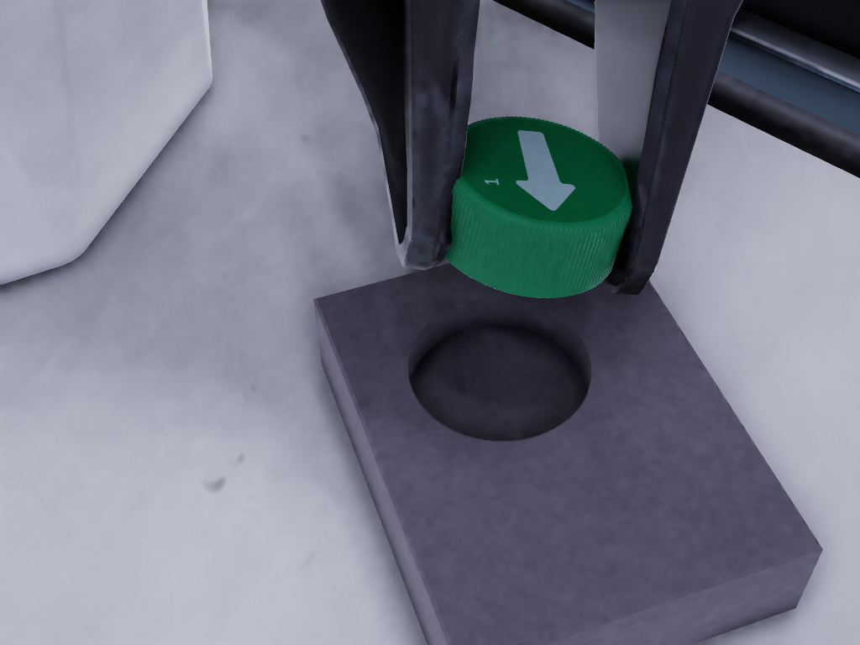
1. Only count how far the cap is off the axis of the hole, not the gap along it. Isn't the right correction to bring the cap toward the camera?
Yes

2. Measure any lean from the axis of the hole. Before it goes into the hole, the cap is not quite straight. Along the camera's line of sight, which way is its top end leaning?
Away from the camera

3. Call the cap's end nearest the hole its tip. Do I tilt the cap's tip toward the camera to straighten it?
No.

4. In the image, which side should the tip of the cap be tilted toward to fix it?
Right

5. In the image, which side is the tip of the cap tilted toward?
Left

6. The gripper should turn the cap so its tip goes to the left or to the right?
So the tip goes to the right.

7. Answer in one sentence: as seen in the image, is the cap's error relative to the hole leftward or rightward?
Its error is rightward.

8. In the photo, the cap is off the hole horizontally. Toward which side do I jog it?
The left side
